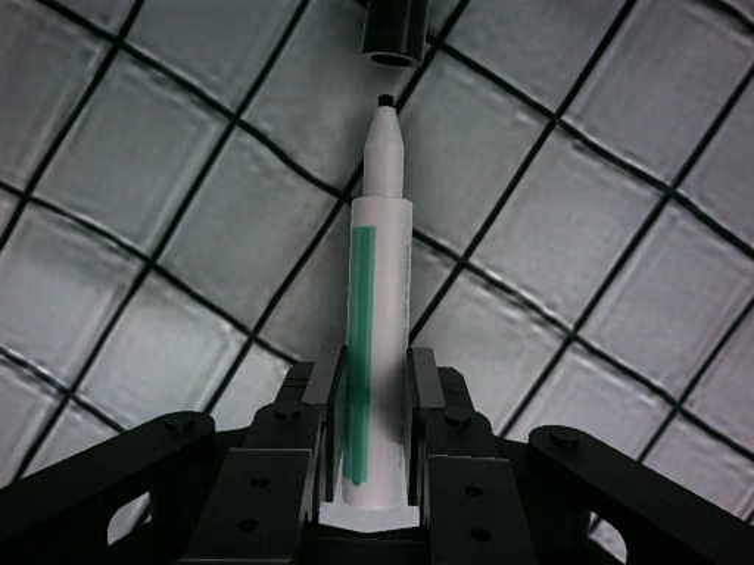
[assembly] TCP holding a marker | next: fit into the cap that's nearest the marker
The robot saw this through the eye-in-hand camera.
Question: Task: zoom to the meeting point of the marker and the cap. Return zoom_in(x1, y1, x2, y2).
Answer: zoom_in(270, 40, 460, 230)
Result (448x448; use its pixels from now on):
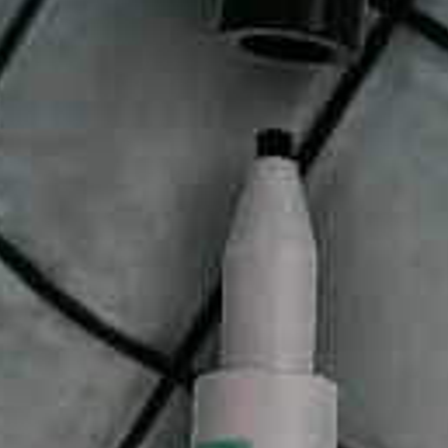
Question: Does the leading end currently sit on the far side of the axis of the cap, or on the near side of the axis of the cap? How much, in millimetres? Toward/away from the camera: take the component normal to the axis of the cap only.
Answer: 1.9 mm to the far side
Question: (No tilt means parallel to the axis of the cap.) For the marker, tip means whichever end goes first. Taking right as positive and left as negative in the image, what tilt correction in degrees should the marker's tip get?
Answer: 5°
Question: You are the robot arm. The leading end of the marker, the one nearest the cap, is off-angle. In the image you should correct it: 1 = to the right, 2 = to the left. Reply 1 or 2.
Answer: 1
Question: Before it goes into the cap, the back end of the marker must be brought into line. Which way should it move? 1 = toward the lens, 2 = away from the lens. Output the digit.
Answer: 2
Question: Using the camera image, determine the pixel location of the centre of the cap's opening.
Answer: [287, 49]
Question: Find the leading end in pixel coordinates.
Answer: [275, 135]
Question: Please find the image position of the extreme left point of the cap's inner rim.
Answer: [239, 43]
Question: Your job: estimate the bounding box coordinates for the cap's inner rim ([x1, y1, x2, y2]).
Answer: [239, 36, 334, 61]
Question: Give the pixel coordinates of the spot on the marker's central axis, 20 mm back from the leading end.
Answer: [268, 317]
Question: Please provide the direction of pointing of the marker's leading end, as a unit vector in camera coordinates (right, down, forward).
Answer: [0.04, -1.00, 0.06]
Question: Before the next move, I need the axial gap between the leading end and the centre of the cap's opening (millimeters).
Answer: 8.7
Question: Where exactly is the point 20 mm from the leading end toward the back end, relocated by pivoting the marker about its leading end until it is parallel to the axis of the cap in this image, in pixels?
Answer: [252, 321]
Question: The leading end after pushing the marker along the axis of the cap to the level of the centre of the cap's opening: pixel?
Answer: [285, 53]
